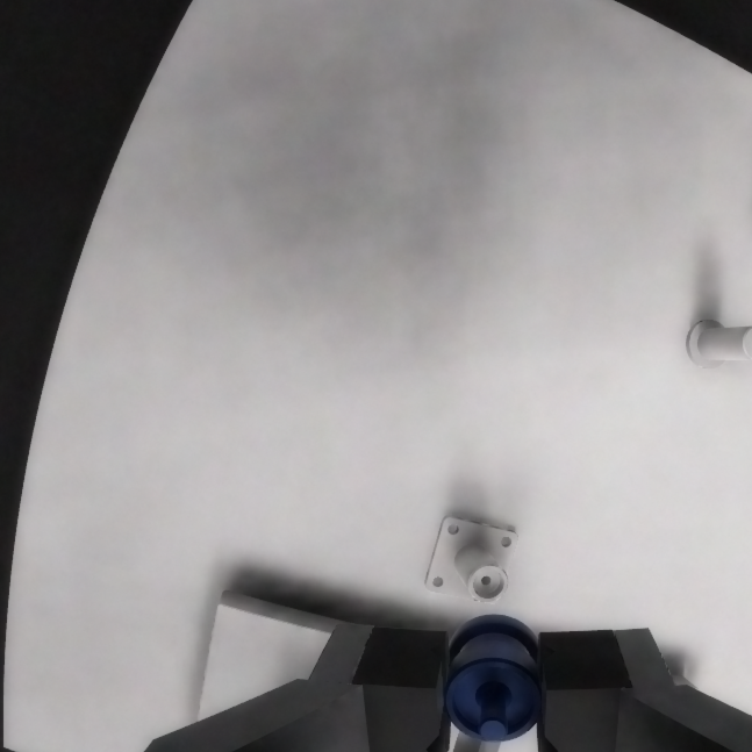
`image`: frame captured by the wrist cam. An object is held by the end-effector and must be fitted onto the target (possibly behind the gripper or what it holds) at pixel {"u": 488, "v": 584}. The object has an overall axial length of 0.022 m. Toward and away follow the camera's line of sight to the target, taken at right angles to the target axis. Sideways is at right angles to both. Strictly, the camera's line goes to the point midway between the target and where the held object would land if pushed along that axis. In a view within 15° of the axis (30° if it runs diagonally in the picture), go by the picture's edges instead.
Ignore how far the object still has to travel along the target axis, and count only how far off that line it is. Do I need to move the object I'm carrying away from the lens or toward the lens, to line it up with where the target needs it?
I need to move it away from the lens.
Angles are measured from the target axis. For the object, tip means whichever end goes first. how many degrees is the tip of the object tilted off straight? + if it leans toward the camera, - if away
-9°
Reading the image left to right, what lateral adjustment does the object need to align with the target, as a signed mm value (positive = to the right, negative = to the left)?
+6.1 mm
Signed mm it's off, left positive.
6.1 mm
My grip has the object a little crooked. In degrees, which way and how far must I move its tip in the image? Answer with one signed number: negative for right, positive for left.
12°
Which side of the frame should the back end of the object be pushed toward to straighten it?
Right
